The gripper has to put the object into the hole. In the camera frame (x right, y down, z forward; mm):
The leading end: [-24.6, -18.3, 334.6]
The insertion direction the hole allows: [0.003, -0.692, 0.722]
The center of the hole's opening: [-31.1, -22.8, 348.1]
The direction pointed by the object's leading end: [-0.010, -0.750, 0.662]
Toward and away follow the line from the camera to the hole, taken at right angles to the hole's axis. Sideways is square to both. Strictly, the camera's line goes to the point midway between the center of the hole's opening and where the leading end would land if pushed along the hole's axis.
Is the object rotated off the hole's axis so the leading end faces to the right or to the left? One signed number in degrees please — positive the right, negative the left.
-1
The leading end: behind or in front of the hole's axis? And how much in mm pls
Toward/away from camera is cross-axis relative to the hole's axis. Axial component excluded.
6.9 mm in front
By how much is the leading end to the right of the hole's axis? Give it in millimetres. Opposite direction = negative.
5.7
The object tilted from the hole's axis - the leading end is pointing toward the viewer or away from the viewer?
toward
